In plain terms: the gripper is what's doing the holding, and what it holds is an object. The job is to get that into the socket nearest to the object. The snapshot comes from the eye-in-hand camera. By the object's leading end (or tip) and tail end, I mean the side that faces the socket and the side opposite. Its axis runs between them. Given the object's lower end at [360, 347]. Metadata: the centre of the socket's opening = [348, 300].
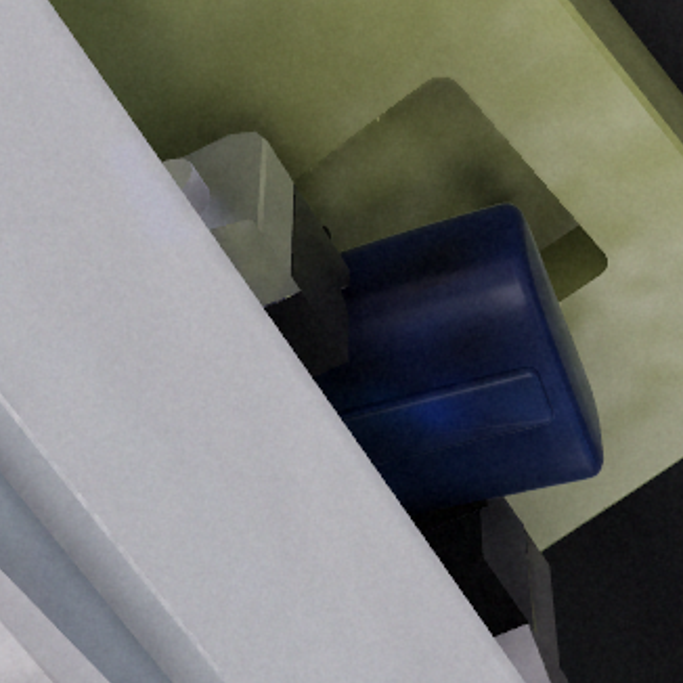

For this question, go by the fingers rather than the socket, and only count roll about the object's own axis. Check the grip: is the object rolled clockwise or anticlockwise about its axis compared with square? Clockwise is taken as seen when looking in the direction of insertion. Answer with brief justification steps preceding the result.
Across its leading end, its midline runs from [169, 398] to [559, 293]
Square in the fingers, that would run from [184, 422] to [546, 268]
So it's rolled about 9° clockwise
So: clockwise
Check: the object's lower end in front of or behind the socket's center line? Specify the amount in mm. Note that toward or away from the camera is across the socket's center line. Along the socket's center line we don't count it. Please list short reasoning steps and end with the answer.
Leading end at [360, 347], socket at [348, 300]
Gap along the axis ≈ 6.9 mm
Pushed straight in, it lands at [346, 302]
Its miss has a component of 1.1 px away from the viewer
Scale that way ≈ 8.5 px/mm
Offset = 1.1 / 8.5 = 0.1 mm
So: 0.1 mm behind
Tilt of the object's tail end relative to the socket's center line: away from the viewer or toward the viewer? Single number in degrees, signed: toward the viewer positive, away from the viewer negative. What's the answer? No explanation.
5
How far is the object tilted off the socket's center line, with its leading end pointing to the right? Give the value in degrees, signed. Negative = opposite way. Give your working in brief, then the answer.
Leading end at [360, 347]
10 mm back along its center line: [355, 414]
If it were straight, that would be at [382, 415]
The difference has a component of 25.0 px to the left
At about 11.42 px/mm, that's 25.0 / 11.42 = 2.2 mm
Its tail end leans asin(2.2 / 10) = 13° that way, so its leading end points to the right
So: 13
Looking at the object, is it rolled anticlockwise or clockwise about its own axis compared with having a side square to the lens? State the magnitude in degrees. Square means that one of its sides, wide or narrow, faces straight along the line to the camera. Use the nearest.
24° anticlockwise
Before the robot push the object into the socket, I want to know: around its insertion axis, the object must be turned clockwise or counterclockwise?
Counterclockwise
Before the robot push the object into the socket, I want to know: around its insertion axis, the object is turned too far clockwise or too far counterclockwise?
Too far clockwise
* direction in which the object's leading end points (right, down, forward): [0.03, -0.60, 0.80]
